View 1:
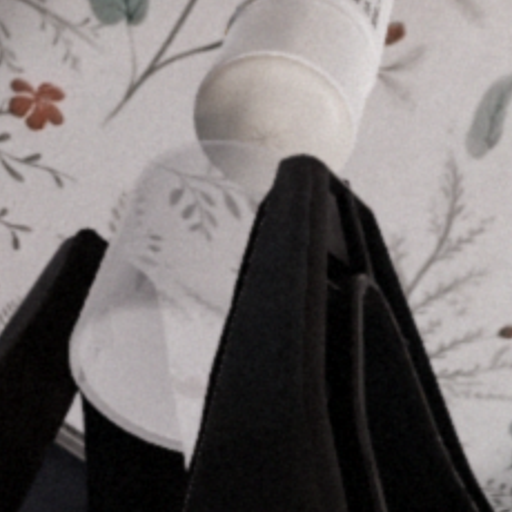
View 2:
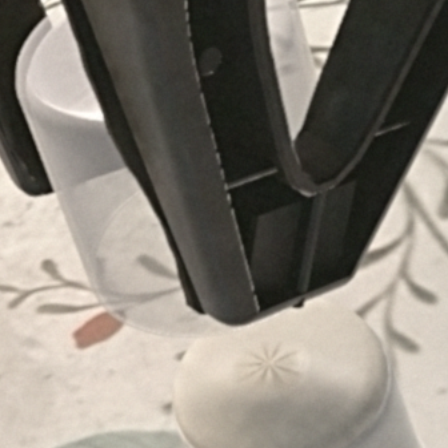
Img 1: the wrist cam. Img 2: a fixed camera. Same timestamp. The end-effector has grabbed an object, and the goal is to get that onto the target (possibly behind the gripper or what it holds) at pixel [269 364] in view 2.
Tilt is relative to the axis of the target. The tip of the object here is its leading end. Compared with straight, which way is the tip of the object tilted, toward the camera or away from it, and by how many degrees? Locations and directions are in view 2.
Toward the camera, 3°
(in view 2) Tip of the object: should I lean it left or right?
Right.
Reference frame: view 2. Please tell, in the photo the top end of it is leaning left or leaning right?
right
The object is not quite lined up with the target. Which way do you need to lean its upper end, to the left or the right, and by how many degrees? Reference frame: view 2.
To the left, 3°
